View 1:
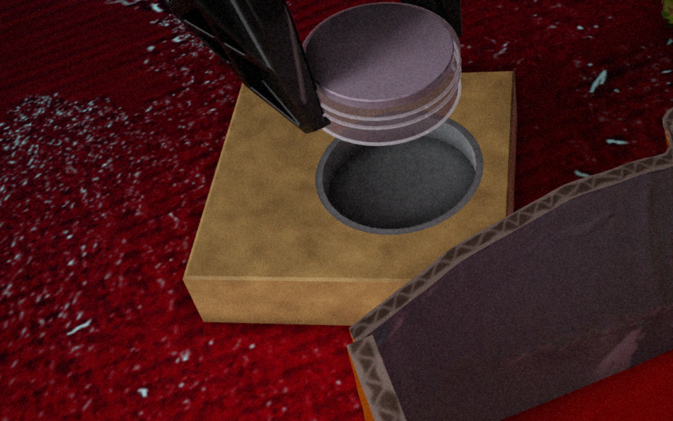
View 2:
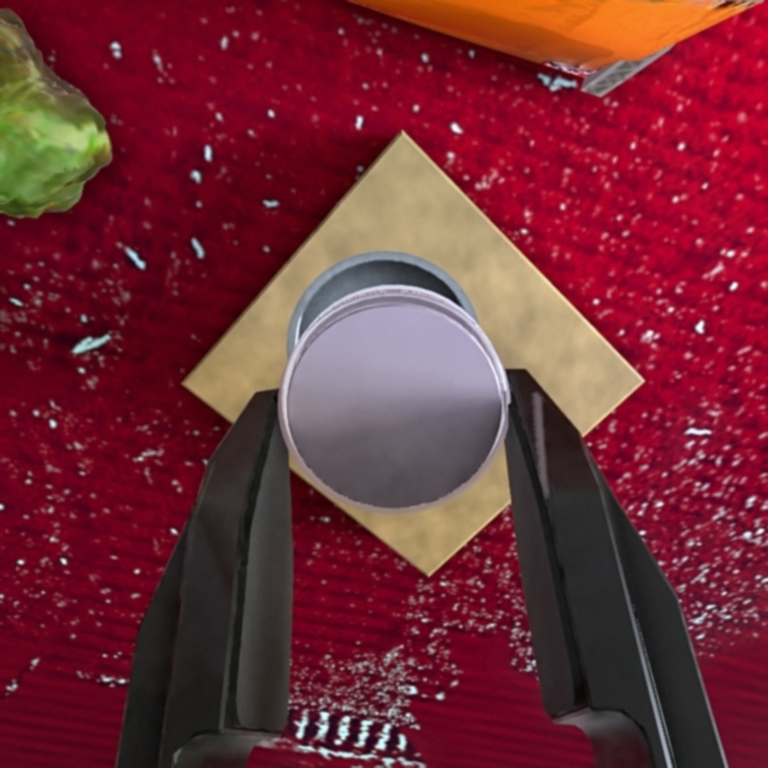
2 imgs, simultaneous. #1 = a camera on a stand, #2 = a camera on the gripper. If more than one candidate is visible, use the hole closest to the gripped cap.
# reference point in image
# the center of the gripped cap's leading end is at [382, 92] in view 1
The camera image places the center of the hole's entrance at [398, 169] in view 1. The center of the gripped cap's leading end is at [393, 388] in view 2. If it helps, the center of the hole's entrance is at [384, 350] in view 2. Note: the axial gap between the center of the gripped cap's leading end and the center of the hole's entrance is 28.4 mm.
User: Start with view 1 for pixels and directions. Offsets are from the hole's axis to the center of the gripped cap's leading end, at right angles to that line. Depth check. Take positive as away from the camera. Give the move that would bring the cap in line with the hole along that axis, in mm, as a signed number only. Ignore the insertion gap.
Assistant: +0.7
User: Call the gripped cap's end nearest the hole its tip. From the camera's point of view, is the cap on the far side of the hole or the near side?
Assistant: The near side
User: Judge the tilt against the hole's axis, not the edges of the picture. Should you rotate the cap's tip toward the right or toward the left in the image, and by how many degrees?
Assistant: Toward the right, 4°
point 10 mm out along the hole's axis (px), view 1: [393, 142]
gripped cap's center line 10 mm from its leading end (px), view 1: [379, 60]
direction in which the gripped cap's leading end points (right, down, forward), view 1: [0.10, 0.65, 0.75]
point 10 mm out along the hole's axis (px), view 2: [386, 362]
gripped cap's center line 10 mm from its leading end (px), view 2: [393, 405]
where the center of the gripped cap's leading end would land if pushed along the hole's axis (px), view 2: [386, 348]
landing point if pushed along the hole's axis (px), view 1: [397, 171]
